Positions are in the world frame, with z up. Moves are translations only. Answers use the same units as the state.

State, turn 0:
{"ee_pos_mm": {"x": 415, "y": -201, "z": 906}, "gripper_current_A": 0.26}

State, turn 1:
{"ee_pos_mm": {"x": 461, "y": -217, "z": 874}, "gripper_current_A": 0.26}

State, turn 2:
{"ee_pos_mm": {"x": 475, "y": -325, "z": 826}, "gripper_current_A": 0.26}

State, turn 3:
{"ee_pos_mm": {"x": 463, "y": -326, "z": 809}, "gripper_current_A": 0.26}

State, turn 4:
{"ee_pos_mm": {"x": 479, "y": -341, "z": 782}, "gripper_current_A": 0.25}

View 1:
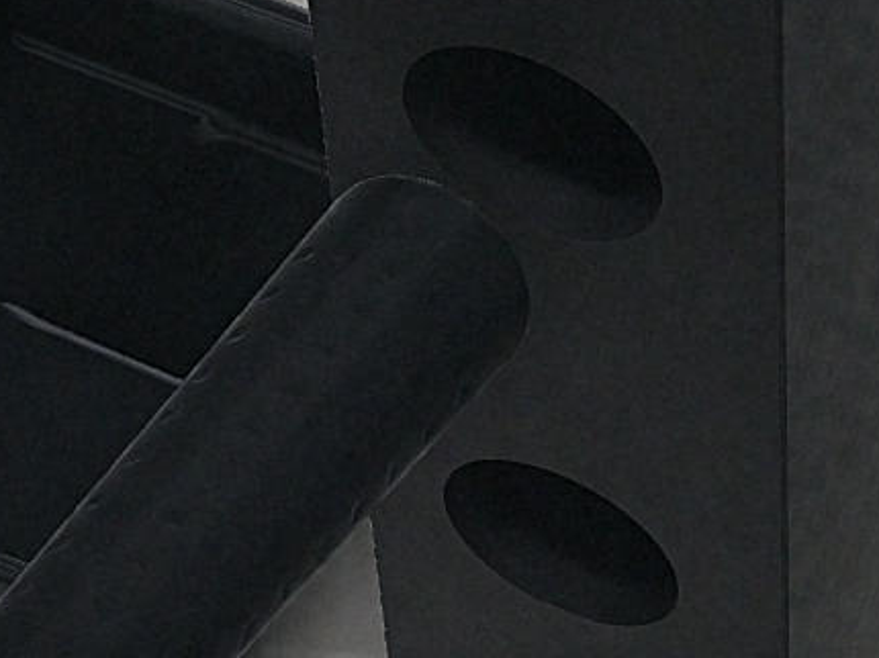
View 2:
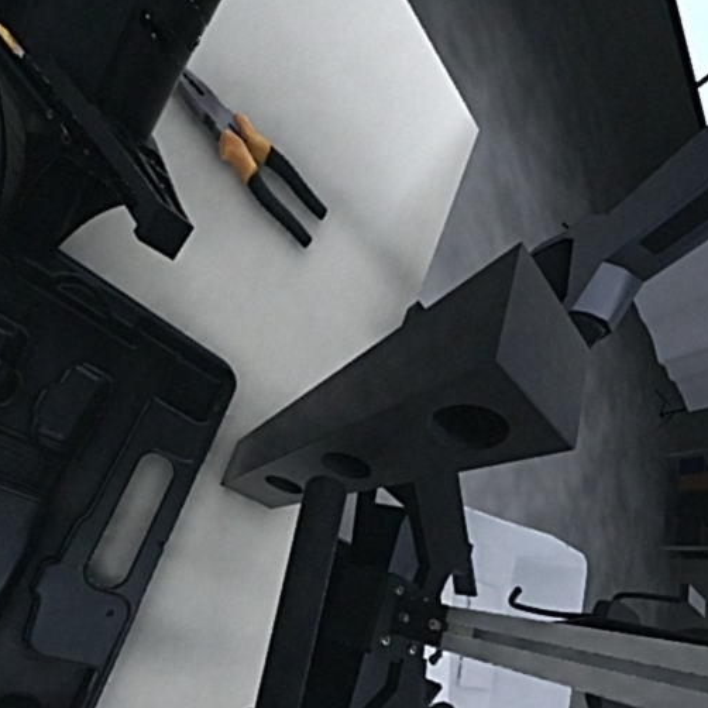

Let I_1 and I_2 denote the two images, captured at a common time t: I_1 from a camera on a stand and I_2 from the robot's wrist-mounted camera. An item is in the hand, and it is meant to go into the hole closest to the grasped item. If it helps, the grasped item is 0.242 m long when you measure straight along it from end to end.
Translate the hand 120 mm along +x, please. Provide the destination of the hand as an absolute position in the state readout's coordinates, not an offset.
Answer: {"x": 599, "y": -341, "z": 782}
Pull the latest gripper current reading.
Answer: 0.25 A
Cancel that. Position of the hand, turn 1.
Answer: {"x": 461, "y": -217, "z": 874}
